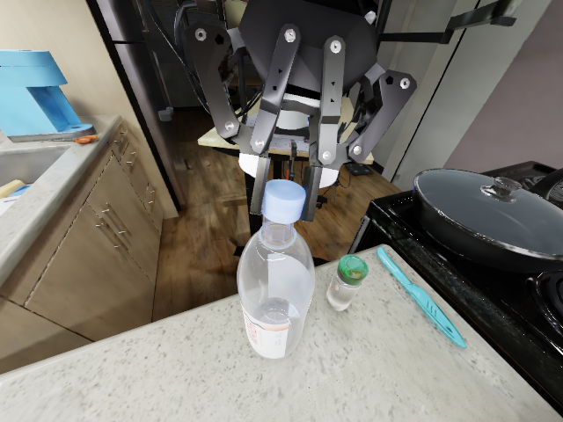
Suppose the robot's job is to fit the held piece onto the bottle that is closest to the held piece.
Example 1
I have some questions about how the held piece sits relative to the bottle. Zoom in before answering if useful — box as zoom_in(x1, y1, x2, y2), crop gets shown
zoom_in(220, 160, 320, 260)
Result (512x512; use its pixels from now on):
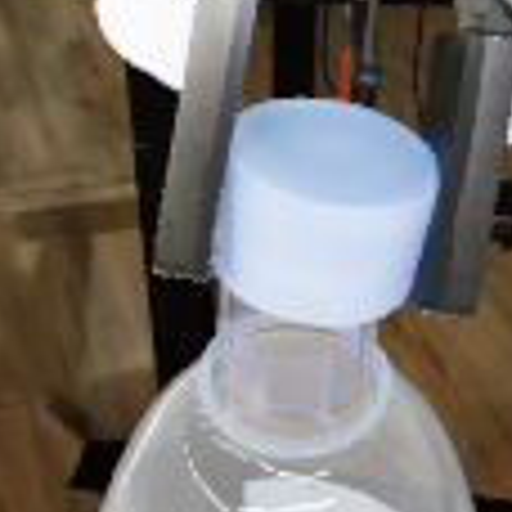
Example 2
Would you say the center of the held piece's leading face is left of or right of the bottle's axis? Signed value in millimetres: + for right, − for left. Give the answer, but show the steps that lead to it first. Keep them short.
Leading end at (311, 258), bottle at (297, 296)
Gap along the axis ≈ 5.9 mm
Pushed straight on, it lands at (309, 288)
Its miss has a component of 11.7 px right
Scale that way ≈ 6.78 px/mm
Offset = 11.7 / 6.78 = 1.7 mm
Final answer: 1.7
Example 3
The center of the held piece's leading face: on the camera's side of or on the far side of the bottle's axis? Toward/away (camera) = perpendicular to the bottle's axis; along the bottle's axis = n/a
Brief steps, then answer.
Leading end at (311, 258), bottle at (297, 296)
Gap along the axis ≈ 5.9 mm
Pushed straight on, it lands at (309, 288)
Its miss has a component of 9.2 px away from the camera
Scale that way ≈ 4.64 px/mm
Offset = 9.2 / 4.64 = 2.0 mm
Final answer: Far side
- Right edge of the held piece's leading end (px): (412, 273)
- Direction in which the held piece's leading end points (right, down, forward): [-0.17, 0.79, 0.58]
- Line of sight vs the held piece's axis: 54 degrees
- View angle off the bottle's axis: 47 degrees
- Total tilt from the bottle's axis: 9 degrees
